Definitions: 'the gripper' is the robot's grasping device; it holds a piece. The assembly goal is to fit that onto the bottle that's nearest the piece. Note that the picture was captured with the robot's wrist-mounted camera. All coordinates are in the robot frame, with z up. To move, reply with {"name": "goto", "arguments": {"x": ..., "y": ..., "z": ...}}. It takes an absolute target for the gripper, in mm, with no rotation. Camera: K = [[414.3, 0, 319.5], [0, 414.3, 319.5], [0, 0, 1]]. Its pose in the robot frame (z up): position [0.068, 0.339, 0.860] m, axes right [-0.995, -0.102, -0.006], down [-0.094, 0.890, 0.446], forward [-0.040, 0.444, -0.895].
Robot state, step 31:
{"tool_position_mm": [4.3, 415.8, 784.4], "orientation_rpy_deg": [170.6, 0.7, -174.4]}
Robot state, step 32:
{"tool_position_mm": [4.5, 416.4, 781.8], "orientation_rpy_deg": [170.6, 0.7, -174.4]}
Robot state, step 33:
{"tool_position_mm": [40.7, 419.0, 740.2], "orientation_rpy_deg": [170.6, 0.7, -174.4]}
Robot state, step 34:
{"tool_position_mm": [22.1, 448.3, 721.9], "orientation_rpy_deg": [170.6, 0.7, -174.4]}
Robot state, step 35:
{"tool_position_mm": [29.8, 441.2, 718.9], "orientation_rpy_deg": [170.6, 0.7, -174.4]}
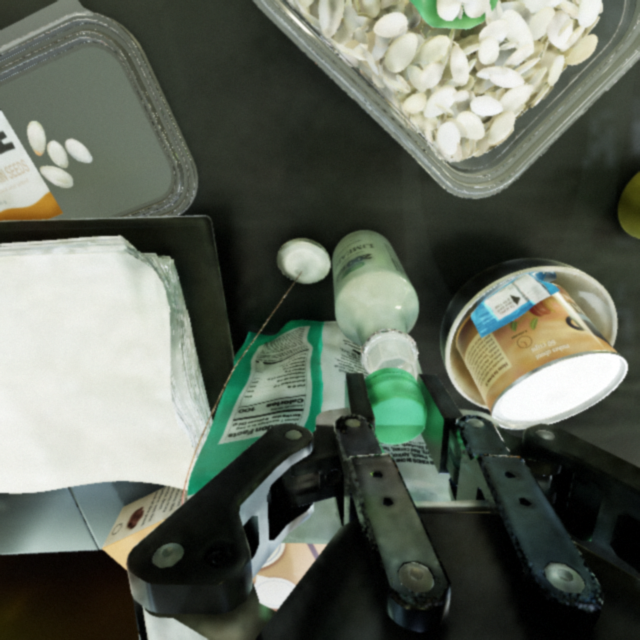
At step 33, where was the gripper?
[40.7, 419.0, 740.2]
